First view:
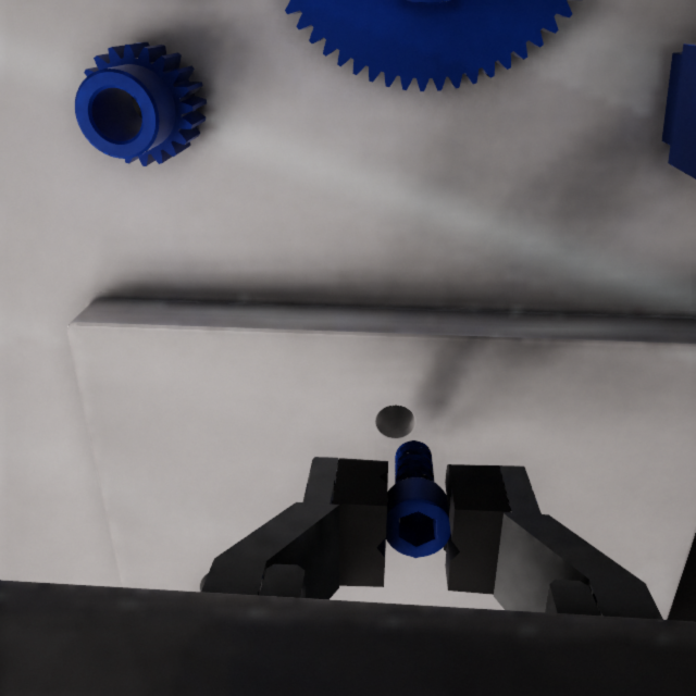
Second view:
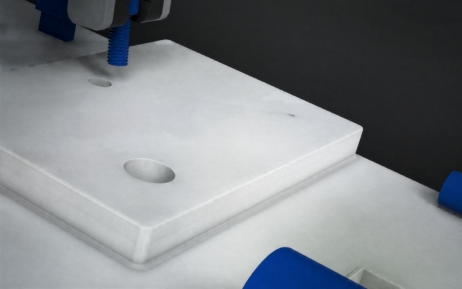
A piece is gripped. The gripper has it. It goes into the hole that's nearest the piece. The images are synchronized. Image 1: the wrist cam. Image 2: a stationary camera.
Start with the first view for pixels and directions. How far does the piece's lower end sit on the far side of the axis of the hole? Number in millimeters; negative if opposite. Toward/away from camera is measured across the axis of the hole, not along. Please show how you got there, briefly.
The first view: leading end at (413,455), hole at (395,422)
The second view: leading end at (117,63), hole at (100,82)
Let g be the gap along the axis, d the offset away from the first view's camera, and s the offset to the right in the first view
s ≈ 4.0 mm
In the first view it looks 7.4 mm out along the axis: 0.56 g + 0.83 d - 0.02 s = 7.4
In the second view it looks 8.3 mm out along the axis: 0.94 g - 0.19 d + 0.29 s = 8.3
Solving: g = 8.3 mm, d = 3.4 mm
=> 3.4
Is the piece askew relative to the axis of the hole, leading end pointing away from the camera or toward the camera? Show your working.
If it were straight, the piece would be seen about 37° from end-on
It's seen about 28° from end-on
Its rear end leans 37 - 28 = 9° toward the camera, so its leading end points away from the camera
=> Away
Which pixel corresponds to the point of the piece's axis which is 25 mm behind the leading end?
(416,519)
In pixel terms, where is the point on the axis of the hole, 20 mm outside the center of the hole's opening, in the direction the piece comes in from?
(394,476)
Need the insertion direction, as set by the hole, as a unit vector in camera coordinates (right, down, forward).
[0.07, -0.46, 0.89]
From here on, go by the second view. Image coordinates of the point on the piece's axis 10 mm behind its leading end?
(119,38)
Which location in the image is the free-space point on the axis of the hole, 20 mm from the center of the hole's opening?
(109,33)
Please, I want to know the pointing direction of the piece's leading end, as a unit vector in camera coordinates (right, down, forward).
[-0.11, 0.94, 0.31]
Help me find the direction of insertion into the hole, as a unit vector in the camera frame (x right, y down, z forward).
[-0.24, 0.89, 0.38]
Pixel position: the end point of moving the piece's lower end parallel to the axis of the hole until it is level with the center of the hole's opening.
(113,83)
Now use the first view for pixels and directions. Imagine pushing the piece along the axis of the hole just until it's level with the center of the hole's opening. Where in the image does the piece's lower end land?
(412,434)
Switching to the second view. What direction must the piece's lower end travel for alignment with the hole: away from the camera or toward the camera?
Toward
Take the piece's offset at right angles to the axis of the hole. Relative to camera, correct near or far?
Near
